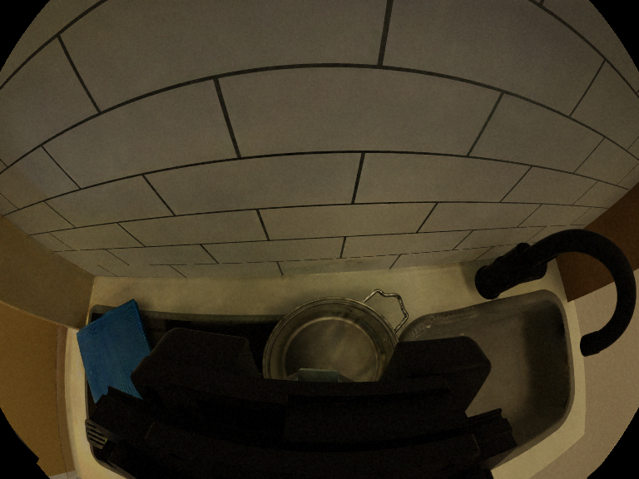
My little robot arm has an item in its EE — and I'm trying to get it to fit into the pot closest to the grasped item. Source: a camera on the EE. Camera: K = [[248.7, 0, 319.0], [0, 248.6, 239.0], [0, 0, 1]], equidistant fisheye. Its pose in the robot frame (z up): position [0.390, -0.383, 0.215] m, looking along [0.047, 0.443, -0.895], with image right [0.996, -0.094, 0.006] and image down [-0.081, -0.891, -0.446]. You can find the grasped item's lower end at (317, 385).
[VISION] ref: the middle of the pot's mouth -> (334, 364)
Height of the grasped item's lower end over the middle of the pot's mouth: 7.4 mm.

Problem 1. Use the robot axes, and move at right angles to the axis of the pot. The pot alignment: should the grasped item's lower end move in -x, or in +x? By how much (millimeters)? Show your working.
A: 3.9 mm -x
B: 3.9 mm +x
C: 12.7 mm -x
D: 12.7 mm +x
Move right ≈ 11.4 mm, along [1.00, -0.09, 0.00]
Move down in the image ≈ -14.2 mm, along [-0.09, -1.00, 0.00]
x: 11.4 × 1.0 + -14.2 × -0.09 = 12.7 mm
Final answer: D
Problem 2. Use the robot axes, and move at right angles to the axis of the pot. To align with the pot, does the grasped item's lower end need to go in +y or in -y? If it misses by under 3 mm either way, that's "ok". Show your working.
Move right ≈ 11.4 mm, along [1.00, -0.09, 0.00]
Move down in the image ≈ -14.2 mm, along [-0.09, -1.00, 0.00]
y: 11.4 × -0.09 + -14.2 × -1.0 = 13.2 mm
Final answer: +y
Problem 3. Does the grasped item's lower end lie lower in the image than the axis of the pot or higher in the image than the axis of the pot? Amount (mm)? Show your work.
Leading end at (317, 385), pot at (334, 364)
Gap along the axis ≈ 7.4 mm
Pushed straight in, it lands at (317, 384)
Its miss has a component of 19.6 px down in the image
Scale that way ≈ 1.38 px/mm
Offset = 19.6 / 1.38 = 14.2 mm
Final answer: lower, 14.2 mm
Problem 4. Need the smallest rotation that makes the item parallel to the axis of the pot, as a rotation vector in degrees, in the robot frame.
[0, 0, 0]
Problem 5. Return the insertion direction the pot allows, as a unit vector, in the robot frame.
[0.00, 0.00, -1.00]
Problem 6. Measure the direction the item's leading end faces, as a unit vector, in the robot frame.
[0.00, 0.00, -1.00]
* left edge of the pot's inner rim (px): (265, 363)
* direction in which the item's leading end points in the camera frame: [-0.01, 0.45, 0.90]
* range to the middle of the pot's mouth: 18.0 cm
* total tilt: 0 degrees
